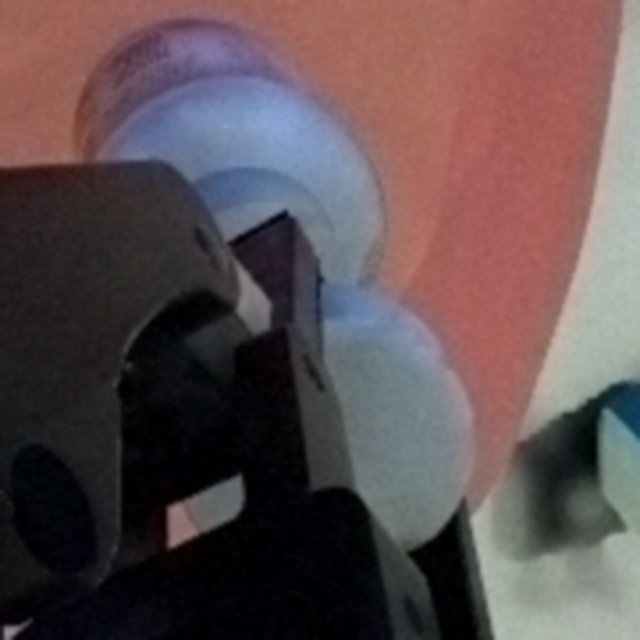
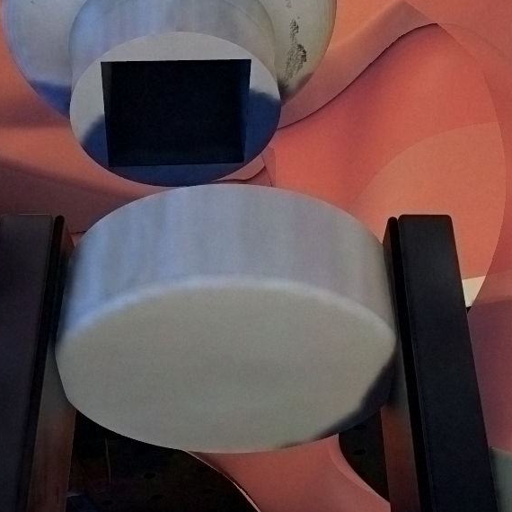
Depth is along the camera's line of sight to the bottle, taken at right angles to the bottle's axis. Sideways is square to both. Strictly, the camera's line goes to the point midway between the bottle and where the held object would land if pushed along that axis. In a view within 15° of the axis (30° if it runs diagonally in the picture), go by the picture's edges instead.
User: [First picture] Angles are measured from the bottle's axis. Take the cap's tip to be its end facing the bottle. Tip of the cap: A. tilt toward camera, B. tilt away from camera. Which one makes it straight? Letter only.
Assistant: A
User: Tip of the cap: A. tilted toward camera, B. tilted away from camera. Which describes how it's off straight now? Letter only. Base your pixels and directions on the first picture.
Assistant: B
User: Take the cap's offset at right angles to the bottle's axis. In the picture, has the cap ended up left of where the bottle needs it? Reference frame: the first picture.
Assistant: No
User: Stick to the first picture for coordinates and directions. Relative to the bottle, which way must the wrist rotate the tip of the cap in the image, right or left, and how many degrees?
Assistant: Left, 3.2 degrees
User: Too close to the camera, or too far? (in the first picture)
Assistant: Too far.
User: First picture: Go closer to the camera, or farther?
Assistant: Closer.
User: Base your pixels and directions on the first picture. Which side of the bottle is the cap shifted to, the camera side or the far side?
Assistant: The far side, 5.6 mm.
